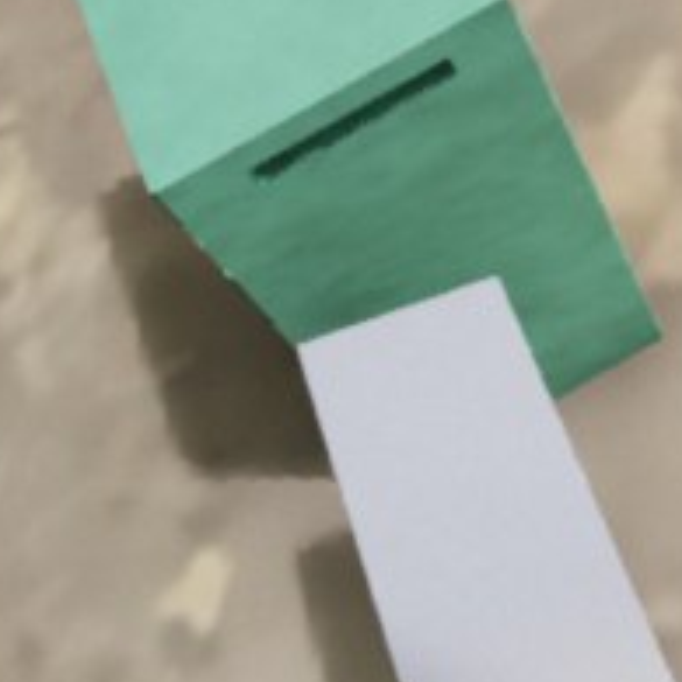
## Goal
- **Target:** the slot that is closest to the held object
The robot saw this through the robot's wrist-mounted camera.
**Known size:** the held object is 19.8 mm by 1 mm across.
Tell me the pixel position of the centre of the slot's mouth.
(353, 122)
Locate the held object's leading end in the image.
(398, 312)
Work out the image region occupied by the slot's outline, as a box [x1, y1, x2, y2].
[245, 57, 457, 187]
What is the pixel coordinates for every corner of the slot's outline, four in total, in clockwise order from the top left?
(245, 171), (448, 57), (457, 74), (258, 187)
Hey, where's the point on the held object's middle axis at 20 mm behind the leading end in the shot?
(467, 499)
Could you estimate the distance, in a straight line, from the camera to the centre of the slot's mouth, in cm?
14.1 cm
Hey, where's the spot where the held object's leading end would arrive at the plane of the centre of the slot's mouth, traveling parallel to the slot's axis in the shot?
(344, 200)
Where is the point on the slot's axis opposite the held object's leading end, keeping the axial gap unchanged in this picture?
(410, 235)
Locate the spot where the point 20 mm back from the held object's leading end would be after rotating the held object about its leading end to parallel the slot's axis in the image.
(485, 494)
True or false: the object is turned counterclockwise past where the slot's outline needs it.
False
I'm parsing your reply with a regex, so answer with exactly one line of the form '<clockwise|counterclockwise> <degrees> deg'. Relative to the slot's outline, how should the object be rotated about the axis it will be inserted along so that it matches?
counterclockwise 12.8 deg
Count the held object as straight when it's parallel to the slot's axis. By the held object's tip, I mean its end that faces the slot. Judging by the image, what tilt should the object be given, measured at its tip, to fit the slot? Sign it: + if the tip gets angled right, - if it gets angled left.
-4.4°
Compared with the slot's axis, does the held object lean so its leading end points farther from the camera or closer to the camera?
farther
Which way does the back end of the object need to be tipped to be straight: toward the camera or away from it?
The back end needs to be tipped away from the camera.
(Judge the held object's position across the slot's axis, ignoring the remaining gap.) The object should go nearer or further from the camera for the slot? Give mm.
Nearer, 10 mm.
